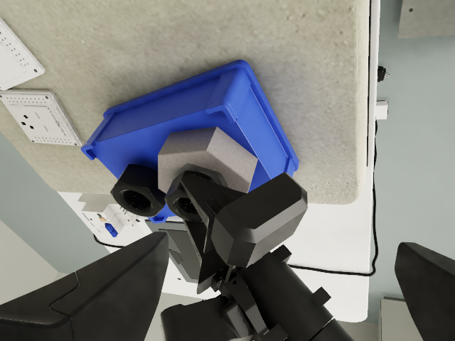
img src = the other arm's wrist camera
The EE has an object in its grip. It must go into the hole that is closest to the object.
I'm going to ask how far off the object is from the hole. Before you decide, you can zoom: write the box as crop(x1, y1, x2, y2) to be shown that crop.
crop(130, 120, 250, 240)
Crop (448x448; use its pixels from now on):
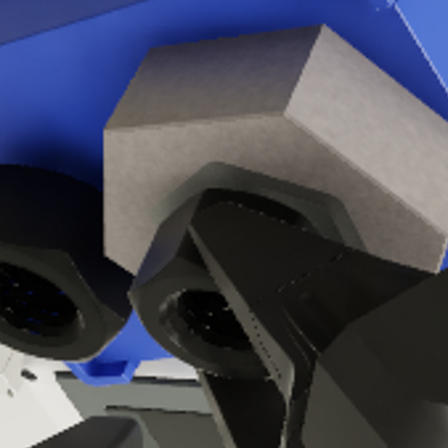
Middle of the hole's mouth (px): (265, 247)
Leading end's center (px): (252, 244)
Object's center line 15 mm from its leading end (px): (233, 291)
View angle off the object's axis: 54°
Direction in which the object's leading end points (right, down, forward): [0.24, -0.72, 0.65]
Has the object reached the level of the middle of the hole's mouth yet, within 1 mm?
Yes
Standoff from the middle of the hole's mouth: 0.8 mm
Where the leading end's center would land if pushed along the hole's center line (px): (253, 242)
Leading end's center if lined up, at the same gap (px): (264, 250)
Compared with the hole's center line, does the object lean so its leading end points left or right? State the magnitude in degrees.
1° left
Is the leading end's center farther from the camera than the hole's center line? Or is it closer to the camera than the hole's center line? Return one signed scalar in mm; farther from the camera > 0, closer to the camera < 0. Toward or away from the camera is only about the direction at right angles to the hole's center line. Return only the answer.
-0.1
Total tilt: 1°
